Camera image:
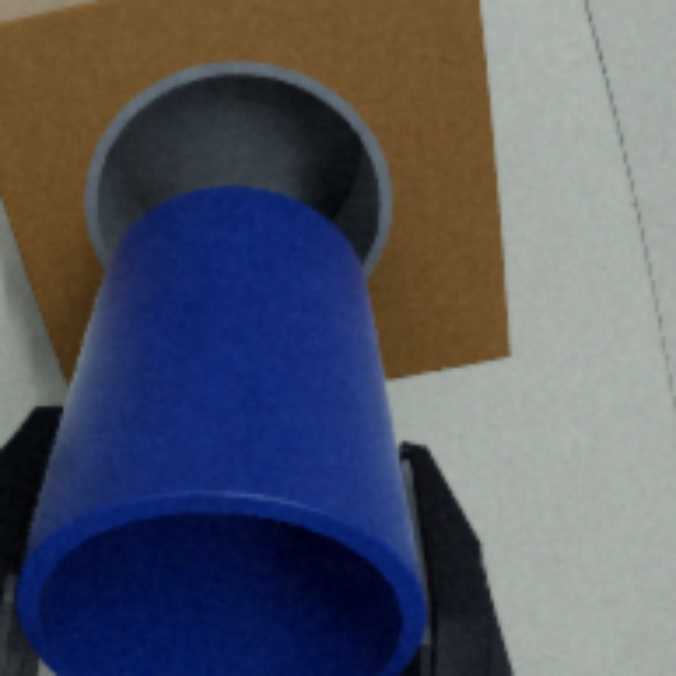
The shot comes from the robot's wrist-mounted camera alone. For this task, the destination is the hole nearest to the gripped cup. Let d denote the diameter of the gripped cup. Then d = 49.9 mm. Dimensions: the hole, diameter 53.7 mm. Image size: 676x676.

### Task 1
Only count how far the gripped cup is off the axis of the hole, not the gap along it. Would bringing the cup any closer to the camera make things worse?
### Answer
No
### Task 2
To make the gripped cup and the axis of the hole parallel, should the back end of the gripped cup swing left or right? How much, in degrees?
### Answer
1 degree right
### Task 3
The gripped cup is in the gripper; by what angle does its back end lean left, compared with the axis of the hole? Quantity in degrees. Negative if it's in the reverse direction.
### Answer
1
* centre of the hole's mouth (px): (238, 211)
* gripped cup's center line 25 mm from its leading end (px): (230, 390)
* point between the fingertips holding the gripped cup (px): (227, 432)
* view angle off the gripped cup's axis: 33 degrees
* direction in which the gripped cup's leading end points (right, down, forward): [-0.06, -0.45, 0.89]
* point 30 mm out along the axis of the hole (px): (235, 291)
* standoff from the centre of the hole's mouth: 9.6 mm
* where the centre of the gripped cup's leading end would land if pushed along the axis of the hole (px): (235, 281)
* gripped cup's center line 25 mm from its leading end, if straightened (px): (232, 385)
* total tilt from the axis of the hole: 2 degrees
